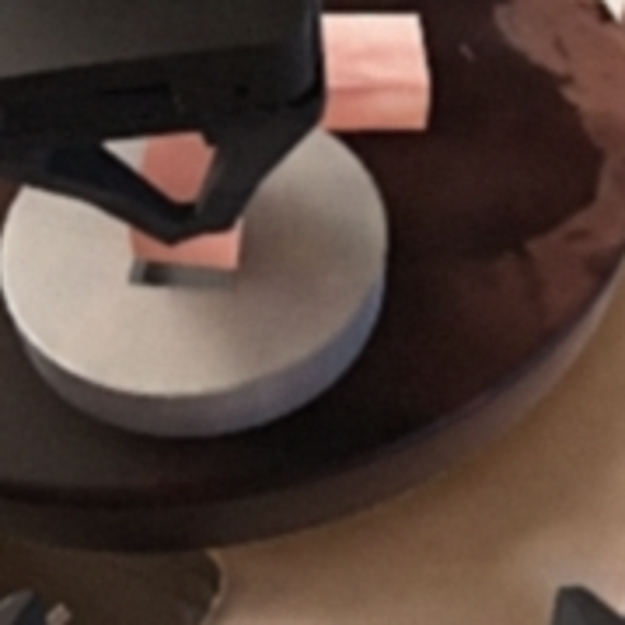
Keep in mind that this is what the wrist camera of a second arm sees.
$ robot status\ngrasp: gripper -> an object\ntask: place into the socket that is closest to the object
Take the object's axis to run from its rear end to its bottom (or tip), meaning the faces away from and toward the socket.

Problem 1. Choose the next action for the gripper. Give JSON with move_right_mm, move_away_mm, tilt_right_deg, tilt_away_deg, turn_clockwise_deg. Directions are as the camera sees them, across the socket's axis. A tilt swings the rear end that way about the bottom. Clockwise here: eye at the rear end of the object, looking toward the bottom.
{"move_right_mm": -2.4, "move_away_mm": -1.2, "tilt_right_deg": -3, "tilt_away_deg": 10, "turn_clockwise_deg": 0}
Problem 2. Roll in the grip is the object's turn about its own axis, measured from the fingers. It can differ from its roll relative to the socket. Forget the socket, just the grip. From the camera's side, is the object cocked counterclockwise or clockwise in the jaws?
clockwise
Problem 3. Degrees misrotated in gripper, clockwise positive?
+7.5°
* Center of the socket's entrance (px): [189, 226]
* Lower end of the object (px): [195, 202]
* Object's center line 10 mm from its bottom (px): [194, 179]
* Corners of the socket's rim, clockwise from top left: [155, 169], [248, 173], [228, 290], [126, 284]
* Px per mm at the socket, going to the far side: 2.9
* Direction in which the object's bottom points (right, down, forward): [-0.08, 0.38, 0.92]
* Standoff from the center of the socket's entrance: 7.5 mm
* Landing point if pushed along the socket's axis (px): [198, 221]
